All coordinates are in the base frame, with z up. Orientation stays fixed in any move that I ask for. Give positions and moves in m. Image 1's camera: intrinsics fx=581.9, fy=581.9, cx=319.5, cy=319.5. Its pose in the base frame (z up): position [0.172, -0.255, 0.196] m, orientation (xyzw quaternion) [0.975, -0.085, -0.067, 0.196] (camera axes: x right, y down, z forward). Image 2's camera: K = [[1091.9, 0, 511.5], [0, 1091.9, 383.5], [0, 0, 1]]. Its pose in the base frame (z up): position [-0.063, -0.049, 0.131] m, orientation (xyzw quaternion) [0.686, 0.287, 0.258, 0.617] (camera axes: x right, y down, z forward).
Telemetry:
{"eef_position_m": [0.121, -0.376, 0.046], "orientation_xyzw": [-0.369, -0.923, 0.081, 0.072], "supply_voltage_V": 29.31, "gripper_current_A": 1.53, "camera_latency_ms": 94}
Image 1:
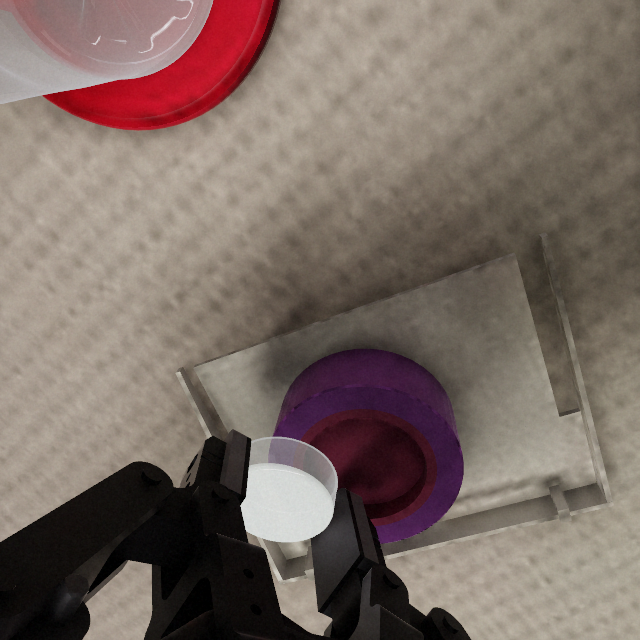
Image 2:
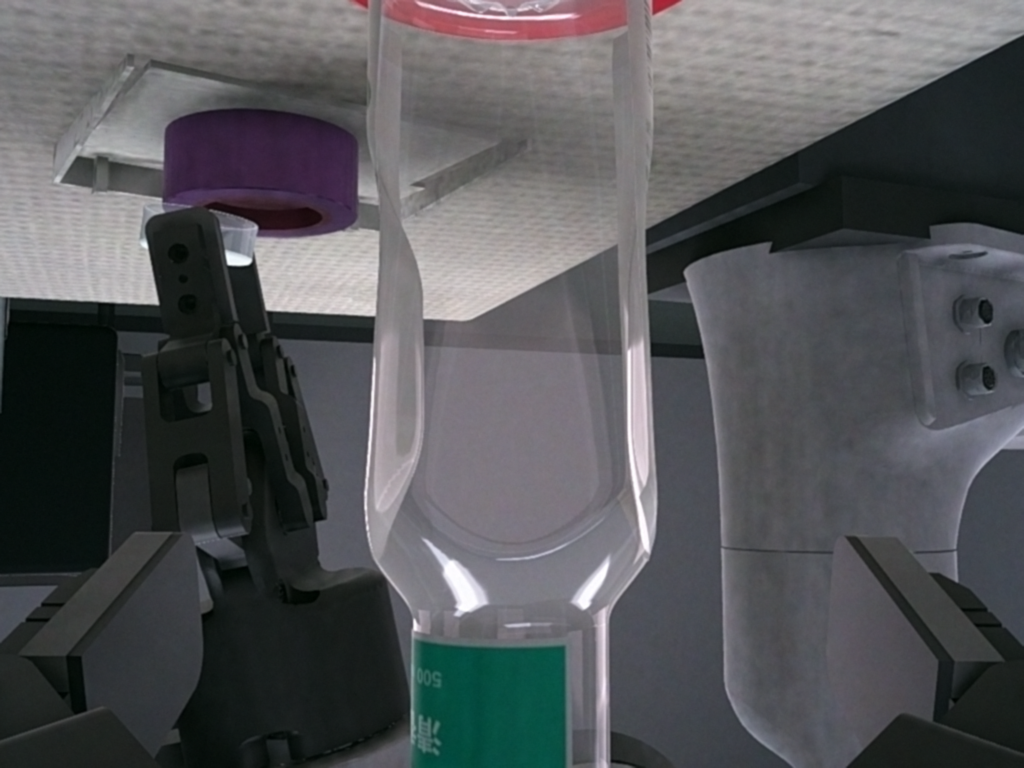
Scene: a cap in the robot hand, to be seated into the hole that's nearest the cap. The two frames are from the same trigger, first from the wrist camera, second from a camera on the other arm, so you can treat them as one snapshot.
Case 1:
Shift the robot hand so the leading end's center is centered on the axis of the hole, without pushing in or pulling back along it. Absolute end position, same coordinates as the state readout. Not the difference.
[0.148, -0.382, 0.046]
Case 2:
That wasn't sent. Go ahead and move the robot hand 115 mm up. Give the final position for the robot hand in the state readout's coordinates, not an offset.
[0.121, -0.376, 0.161]
